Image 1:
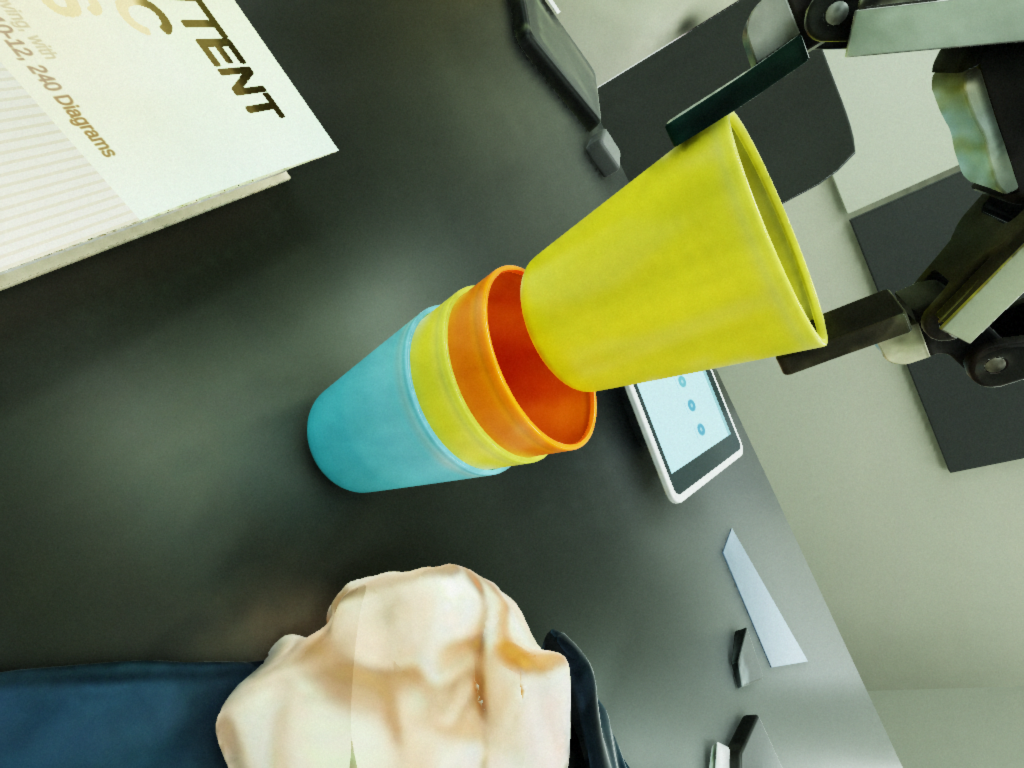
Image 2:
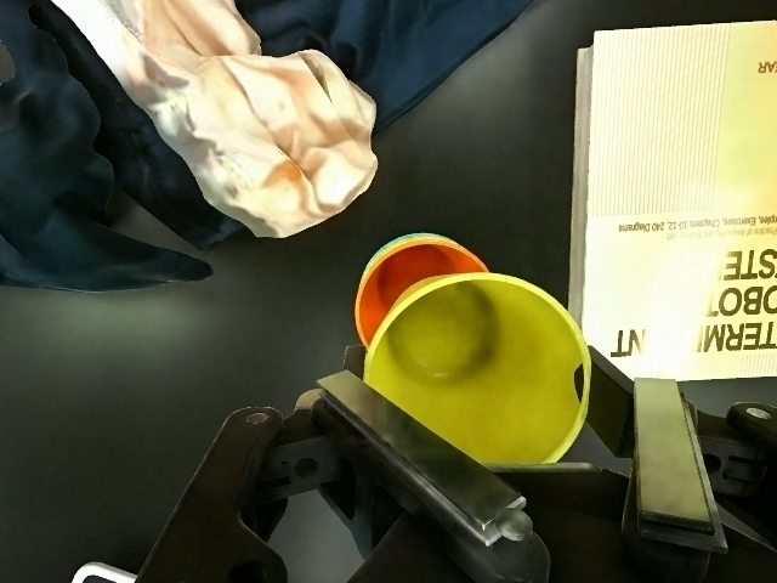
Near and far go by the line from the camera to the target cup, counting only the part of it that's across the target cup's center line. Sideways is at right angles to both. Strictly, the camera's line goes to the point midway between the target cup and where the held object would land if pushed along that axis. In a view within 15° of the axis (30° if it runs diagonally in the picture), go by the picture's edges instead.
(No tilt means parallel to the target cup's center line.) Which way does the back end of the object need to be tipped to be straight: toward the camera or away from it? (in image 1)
The back end needs to be tipped away from the camera.

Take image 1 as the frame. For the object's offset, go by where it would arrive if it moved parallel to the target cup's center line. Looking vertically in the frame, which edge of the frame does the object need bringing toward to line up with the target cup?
The bottom edge

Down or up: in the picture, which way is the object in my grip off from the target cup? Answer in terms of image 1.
up

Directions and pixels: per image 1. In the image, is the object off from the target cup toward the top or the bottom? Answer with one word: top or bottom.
top

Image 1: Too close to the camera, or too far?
Too far.

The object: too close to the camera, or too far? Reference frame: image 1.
Too far
